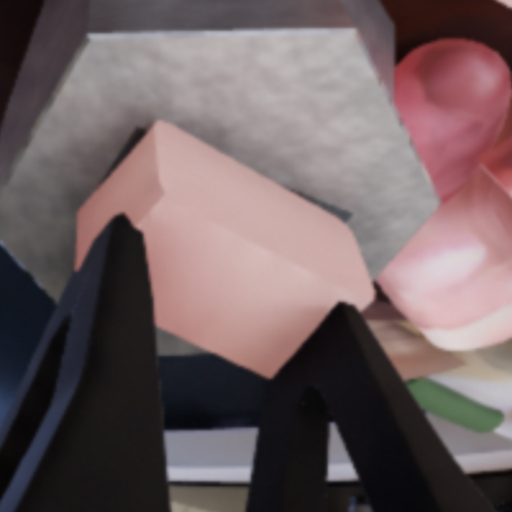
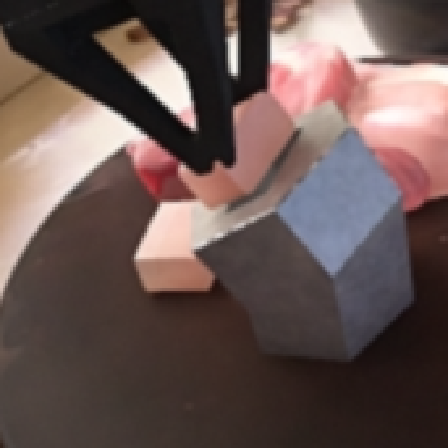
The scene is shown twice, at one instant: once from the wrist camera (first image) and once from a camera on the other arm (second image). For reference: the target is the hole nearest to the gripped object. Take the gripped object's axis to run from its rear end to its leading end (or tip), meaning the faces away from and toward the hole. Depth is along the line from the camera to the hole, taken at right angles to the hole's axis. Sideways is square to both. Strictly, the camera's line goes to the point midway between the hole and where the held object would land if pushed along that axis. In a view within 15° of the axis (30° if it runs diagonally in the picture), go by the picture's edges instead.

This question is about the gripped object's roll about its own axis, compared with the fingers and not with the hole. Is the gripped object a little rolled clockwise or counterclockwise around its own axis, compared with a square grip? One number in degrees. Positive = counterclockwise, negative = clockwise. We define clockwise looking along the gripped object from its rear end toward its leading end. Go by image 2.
-10

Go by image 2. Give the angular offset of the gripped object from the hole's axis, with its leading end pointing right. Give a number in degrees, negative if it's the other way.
-1

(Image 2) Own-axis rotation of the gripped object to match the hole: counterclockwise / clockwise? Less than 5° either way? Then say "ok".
counterclockwise

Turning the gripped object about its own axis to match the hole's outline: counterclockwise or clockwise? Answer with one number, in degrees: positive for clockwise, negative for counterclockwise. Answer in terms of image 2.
-8

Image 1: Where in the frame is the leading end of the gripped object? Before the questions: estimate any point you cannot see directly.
(217, 214)

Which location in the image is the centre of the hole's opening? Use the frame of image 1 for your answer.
(217, 218)

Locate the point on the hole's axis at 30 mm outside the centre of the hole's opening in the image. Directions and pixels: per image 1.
(241, 358)

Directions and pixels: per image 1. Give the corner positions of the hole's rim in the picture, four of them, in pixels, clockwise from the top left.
(141, 119), (354, 213), (281, 299), (76, 220)

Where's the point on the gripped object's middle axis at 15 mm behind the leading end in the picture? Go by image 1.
(229, 280)

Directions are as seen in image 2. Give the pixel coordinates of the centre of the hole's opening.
(263, 169)

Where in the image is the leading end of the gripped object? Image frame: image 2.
(254, 169)

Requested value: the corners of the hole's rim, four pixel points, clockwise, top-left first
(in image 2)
(260, 148), (304, 125), (267, 192), (221, 215)

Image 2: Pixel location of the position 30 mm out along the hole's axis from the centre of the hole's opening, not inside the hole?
(209, 104)

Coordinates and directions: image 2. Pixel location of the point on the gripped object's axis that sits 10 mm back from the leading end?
(236, 147)

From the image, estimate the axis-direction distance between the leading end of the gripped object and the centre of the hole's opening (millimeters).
2.1 mm

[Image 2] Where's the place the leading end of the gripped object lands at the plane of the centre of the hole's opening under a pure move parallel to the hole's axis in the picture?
(258, 173)

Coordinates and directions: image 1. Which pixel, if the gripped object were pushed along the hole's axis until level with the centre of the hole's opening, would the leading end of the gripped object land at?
(216, 206)
